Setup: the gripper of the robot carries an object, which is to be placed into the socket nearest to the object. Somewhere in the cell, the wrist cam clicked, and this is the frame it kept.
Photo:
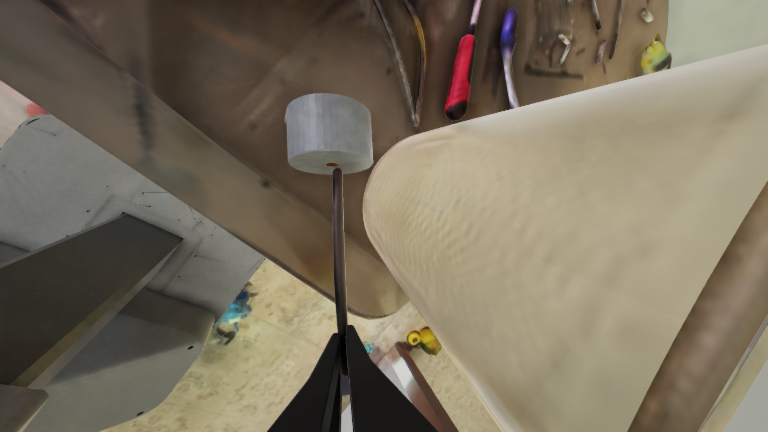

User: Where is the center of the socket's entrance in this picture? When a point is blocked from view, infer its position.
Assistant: (332, 164)
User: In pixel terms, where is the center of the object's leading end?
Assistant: (337, 168)
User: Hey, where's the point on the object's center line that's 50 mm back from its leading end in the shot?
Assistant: (341, 266)
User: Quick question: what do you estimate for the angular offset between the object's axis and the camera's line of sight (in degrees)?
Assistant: 73°
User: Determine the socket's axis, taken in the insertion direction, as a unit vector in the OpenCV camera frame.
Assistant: [-0.05, -1.00, 0.06]
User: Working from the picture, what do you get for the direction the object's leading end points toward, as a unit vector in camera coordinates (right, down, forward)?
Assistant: [-0.06, -1.00, 0.08]
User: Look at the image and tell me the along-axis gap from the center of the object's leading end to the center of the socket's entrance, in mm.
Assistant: 1.0 mm
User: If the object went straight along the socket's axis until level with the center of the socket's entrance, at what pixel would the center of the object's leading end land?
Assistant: (337, 166)
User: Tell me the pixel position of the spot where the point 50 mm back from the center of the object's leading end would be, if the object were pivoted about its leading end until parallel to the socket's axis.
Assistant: (341, 265)
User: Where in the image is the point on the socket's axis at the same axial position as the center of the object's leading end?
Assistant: (332, 166)
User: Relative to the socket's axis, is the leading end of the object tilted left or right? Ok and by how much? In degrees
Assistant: 0°
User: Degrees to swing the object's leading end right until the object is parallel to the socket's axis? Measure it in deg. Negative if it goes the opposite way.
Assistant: 0
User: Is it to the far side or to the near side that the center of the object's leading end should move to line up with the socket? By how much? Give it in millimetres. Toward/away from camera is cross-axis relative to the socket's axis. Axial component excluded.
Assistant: Near side, 2.3 mm
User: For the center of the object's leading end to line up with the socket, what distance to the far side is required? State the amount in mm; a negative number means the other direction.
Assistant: -2.3
